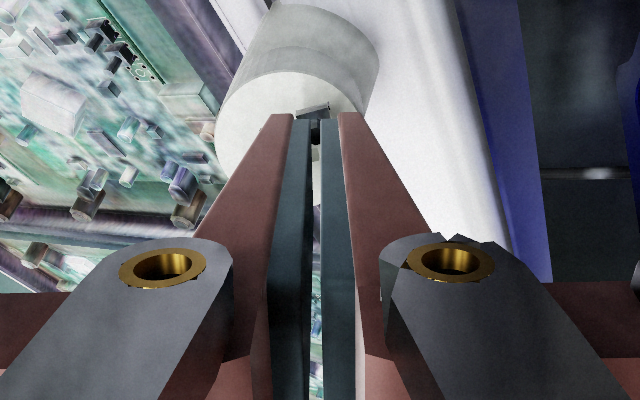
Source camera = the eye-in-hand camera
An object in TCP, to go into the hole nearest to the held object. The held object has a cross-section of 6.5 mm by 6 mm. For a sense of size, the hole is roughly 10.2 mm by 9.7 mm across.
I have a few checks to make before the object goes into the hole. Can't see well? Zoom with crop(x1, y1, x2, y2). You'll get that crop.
crop(220, 0, 400, 180)
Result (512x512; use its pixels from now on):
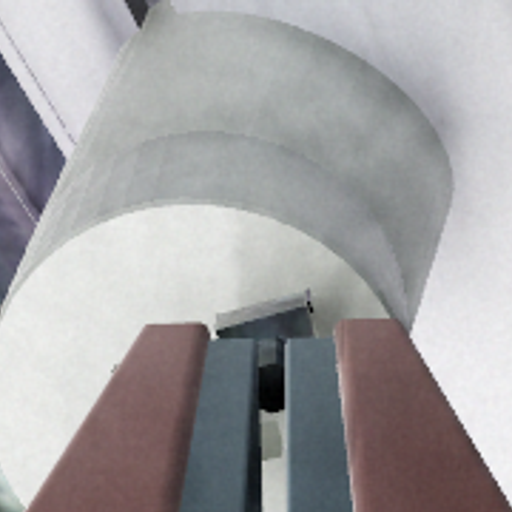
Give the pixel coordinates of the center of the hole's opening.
(199, 411)
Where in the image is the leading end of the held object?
(273, 338)
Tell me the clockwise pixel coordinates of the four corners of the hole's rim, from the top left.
(109, 365), (251, 332), (286, 455), (149, 486)
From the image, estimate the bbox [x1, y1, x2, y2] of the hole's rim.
[109, 332, 286, 486]
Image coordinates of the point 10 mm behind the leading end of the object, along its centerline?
(272, 385)
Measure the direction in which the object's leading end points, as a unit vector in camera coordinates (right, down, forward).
[0.00, -0.41, 0.91]
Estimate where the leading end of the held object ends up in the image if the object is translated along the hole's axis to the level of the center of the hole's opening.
(274, 327)
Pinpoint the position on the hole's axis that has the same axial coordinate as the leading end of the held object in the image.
(197, 422)
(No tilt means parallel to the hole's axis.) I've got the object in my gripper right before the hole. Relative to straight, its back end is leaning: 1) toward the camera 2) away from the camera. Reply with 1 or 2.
1
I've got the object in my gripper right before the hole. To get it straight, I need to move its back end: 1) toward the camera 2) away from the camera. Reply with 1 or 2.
2
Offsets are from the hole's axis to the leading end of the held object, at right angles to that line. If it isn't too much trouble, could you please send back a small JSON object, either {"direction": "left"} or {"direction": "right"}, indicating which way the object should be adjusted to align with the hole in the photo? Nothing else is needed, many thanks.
{"direction": "left"}
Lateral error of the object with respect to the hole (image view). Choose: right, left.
Right
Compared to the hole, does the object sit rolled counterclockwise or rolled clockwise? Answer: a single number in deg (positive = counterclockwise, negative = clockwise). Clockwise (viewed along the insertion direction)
1
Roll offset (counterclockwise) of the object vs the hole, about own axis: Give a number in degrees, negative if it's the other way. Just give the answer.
1
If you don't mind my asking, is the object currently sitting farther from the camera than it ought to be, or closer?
closer
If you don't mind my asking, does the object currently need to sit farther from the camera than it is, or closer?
farther
